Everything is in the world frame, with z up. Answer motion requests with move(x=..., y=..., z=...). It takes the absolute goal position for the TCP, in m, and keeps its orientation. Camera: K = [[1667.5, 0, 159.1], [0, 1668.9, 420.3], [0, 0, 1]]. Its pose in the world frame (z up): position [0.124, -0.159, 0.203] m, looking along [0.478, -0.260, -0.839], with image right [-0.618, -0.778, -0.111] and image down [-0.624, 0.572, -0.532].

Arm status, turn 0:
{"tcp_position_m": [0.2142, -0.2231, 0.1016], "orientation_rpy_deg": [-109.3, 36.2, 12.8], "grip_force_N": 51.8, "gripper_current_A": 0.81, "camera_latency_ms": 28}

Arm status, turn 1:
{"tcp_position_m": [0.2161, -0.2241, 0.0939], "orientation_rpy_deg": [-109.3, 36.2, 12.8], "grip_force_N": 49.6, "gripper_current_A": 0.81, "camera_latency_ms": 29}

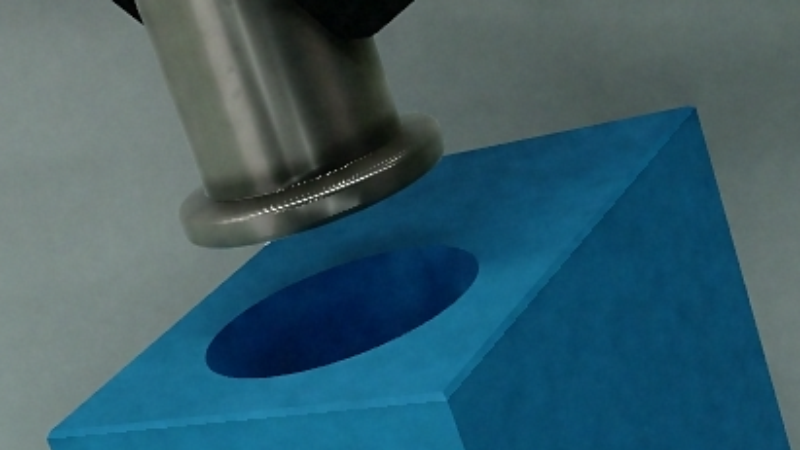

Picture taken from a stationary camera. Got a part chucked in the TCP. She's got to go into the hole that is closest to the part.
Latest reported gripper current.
0.81 A
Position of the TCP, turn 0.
[0.2142, -0.2231, 0.1016]
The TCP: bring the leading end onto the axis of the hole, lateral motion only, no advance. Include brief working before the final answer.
Now at [0.2161, -0.2241, 0.0939]
Move by [0.0000, 0.0019, 0.0003]
x: 0.2161 + 0.0000 = 0.2161
y: -0.2241 + 0.0019 = -0.2222
z: 0.0939 + 0.0003 = 0.0942
Final answer: move(x=0.2161, y=-0.2222, z=0.0942)
